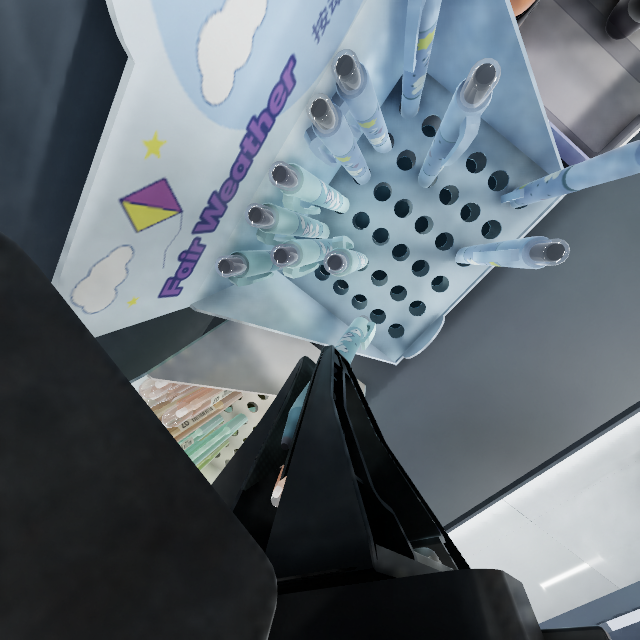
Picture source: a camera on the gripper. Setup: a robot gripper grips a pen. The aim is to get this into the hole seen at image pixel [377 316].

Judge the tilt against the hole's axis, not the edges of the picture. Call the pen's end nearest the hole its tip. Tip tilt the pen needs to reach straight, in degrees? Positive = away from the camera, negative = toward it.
-4°

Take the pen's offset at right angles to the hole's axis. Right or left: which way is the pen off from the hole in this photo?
It's off to the left.

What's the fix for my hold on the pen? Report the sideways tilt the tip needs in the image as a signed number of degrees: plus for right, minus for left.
-5°

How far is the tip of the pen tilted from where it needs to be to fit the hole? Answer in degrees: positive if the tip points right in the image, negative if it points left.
+5°

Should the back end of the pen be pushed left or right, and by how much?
Right, 5°
